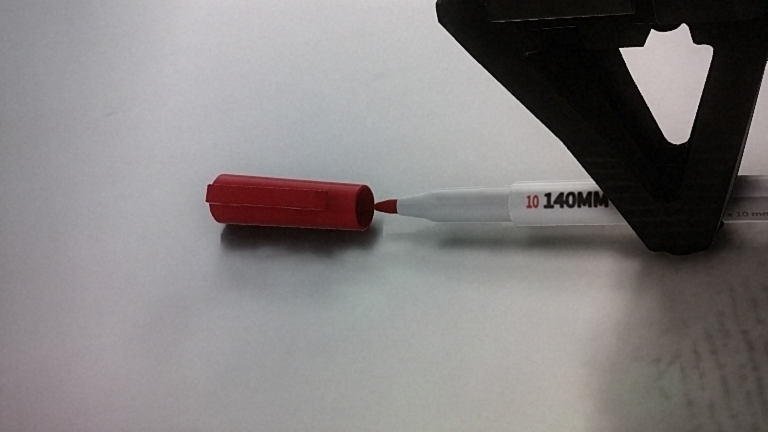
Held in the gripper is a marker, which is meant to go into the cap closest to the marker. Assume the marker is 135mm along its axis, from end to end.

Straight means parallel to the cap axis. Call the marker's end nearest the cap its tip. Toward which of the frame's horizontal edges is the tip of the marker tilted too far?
Toward the bottom edge

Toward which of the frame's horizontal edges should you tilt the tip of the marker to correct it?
Toward the top edge

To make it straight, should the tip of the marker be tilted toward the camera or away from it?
The tip should be tilted 3° away from the camera.
